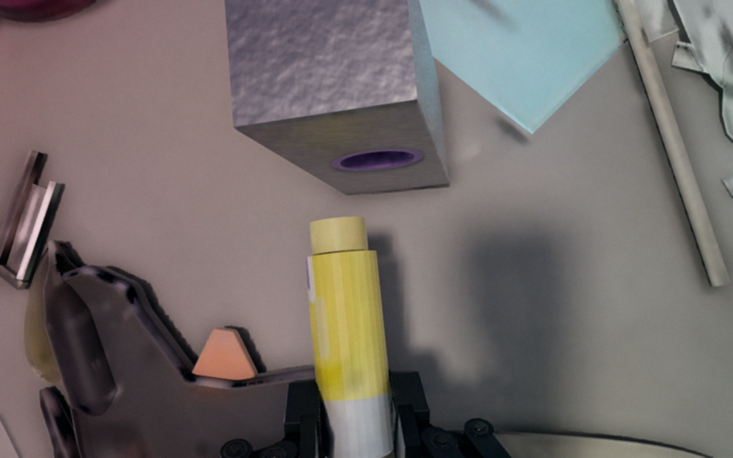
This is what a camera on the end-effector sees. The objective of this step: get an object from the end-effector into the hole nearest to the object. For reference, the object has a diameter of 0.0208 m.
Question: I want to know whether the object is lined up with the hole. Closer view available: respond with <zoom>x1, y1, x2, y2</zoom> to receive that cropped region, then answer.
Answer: <zoom>190, 48, 600, 458</zoom>
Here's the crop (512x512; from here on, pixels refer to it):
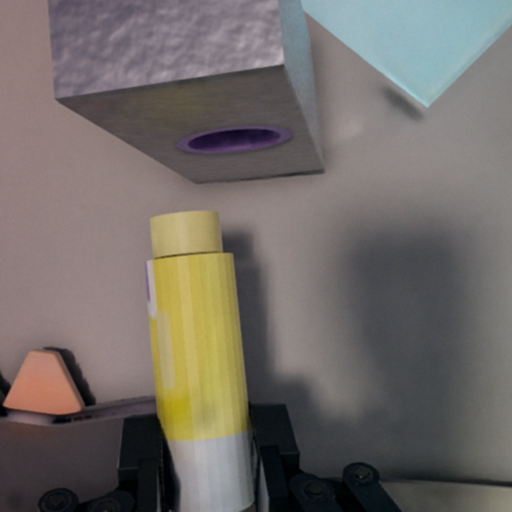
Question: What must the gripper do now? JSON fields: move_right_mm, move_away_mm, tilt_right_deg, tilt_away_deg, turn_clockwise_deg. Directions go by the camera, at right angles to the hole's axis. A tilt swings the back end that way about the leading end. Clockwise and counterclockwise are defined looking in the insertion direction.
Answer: {"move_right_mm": 13.1, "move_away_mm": -3.0, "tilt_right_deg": -1, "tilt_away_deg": 0, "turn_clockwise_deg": 0}
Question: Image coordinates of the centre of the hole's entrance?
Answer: (234, 140)
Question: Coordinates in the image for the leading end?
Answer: (184, 216)
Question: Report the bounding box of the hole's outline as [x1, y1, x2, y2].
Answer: [187, 128, 280, 150]
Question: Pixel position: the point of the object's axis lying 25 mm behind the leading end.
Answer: (194, 323)
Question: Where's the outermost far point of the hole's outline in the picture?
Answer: (233, 150)
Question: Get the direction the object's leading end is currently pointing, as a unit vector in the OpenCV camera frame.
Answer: [-0.10, -0.99, 0.10]
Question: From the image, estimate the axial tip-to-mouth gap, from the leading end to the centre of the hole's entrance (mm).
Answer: 16.2 mm
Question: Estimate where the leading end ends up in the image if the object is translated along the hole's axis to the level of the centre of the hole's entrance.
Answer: (178, 148)
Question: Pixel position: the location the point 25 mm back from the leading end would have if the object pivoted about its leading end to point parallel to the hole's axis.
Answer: (193, 323)
